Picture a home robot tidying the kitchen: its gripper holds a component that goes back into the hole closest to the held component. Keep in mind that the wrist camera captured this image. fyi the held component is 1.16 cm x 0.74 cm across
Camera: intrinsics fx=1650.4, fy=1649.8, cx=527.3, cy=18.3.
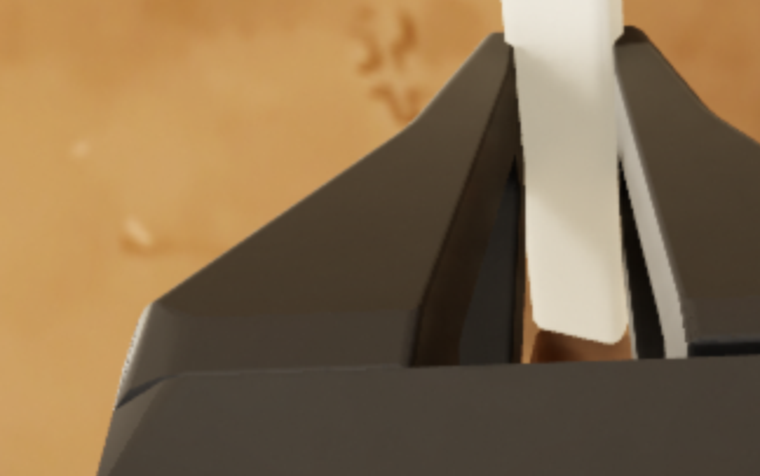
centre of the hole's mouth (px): [583, 360]
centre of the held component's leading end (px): [583, 319]
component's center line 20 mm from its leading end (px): [576, 211]
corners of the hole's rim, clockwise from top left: [538, 324], [640, 337], [629, 397], [524, 383]
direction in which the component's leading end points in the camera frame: [0.07, 0.75, 0.66]
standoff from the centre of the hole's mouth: 13 mm
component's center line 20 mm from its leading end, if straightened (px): [580, 212]
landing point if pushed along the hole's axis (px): [585, 381]
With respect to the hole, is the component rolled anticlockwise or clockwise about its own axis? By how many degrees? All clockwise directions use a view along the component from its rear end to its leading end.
7.2 deg clockwise
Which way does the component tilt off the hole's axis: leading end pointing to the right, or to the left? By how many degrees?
1.3 deg right
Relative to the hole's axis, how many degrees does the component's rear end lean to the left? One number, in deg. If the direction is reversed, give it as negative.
1.3
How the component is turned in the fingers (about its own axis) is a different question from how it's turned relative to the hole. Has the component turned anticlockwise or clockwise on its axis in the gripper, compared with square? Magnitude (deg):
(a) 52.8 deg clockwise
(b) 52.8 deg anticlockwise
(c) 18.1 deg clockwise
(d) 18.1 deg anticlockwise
c
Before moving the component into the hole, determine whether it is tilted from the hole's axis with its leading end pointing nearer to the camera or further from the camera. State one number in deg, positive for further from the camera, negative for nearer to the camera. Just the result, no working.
-0.7
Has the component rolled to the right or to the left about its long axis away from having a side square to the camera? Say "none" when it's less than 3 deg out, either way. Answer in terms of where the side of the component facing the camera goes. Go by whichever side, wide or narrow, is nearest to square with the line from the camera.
left
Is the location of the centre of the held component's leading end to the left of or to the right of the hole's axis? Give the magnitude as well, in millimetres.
0 mm
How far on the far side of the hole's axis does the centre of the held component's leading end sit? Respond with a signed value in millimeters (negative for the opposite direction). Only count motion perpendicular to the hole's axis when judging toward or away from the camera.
-3
